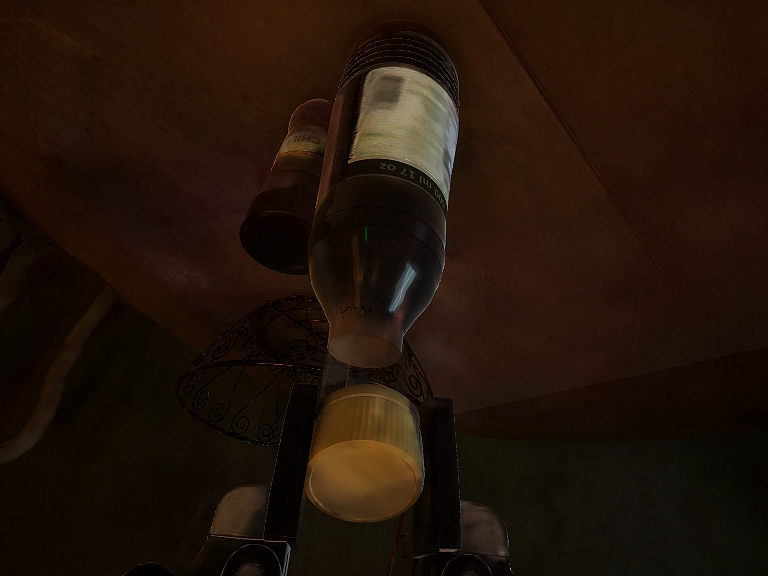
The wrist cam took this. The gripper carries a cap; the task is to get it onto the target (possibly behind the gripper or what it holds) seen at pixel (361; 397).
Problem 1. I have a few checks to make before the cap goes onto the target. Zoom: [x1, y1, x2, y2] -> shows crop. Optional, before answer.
[290, 340, 470, 520]
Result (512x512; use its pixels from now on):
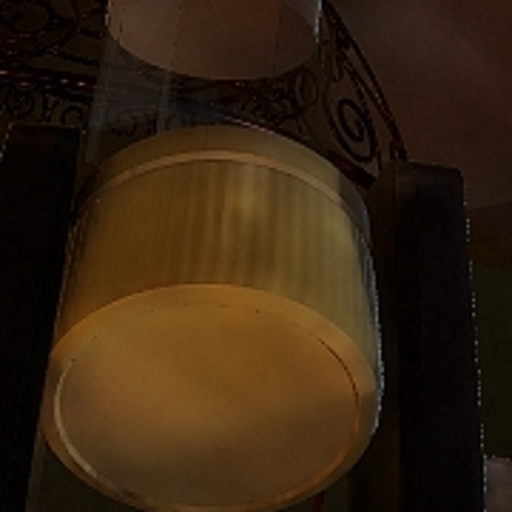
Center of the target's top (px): (203, 163)
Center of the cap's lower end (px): (218, 248)
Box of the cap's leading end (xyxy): [64, 124, 372, 357]
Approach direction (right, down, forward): [0.08, -0.80, 0.59]
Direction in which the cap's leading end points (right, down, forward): [0.01, -0.45, 0.89]
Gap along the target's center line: 9.1 mm
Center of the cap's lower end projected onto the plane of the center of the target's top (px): (227, 166)
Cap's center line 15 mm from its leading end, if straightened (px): (201, 401)
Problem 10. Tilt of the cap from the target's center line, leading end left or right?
Left
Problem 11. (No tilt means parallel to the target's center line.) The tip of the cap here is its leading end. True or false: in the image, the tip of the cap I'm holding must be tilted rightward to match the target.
True
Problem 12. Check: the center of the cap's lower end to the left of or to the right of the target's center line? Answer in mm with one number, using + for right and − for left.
+2.6
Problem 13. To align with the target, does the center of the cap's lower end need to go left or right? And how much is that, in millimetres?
2.6 mm left
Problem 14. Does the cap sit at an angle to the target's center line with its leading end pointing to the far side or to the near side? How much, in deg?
27° to the far side
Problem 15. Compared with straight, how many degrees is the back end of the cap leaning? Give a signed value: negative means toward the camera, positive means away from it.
-27°
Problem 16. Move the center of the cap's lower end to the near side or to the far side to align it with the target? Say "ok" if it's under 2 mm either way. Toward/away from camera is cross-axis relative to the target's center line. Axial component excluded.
ok
